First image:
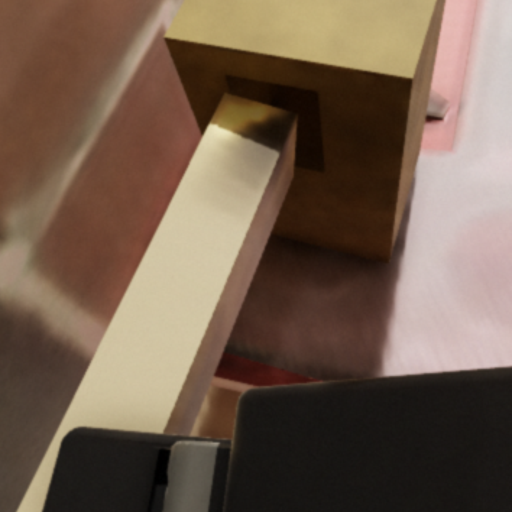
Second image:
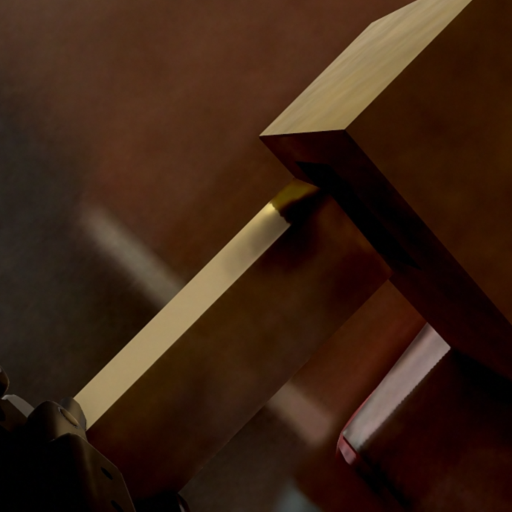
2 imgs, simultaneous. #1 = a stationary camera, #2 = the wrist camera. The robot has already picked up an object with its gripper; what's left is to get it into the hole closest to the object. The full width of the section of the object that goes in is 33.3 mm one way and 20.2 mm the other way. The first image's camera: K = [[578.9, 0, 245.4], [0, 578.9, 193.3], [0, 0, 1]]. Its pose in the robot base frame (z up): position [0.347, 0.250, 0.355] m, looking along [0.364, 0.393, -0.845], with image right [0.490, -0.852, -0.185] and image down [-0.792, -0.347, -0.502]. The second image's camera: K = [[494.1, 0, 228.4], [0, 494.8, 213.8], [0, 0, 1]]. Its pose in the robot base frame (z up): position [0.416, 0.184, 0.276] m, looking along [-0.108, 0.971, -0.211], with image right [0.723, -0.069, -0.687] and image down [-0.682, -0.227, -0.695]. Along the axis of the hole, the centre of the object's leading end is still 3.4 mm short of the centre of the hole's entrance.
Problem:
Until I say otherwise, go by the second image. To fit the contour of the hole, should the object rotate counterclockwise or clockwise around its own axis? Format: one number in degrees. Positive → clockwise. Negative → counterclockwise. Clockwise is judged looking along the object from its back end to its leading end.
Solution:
-7
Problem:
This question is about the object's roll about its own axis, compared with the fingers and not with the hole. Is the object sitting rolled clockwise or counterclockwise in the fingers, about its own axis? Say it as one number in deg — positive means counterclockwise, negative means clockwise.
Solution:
-17
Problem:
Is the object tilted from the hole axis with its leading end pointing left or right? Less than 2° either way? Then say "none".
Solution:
none
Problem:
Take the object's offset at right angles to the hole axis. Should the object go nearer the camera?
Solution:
Yes
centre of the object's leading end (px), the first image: (262, 137)
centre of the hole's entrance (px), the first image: (278, 127)
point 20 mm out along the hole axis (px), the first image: (254, 186)
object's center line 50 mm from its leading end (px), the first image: (191, 296)
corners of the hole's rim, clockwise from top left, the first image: (224, 74), (318, 91), (325, 173), (248, 155)
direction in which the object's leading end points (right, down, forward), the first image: [0.36, -0.83, 0.43]
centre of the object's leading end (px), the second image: (344, 223)
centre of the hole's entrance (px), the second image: (355, 213)
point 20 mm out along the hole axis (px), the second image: (304, 265)
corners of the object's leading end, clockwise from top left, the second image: (294, 176), (326, 189), (396, 273), (357, 251)
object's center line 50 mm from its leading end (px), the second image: (217, 350)
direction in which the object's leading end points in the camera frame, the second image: [0.71, -0.70, 0.04]
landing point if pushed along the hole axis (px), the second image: (352, 215)
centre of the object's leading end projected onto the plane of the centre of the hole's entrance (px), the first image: (266, 128)
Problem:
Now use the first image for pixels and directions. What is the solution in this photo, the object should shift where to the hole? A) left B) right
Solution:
B
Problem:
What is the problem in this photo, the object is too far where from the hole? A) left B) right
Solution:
A
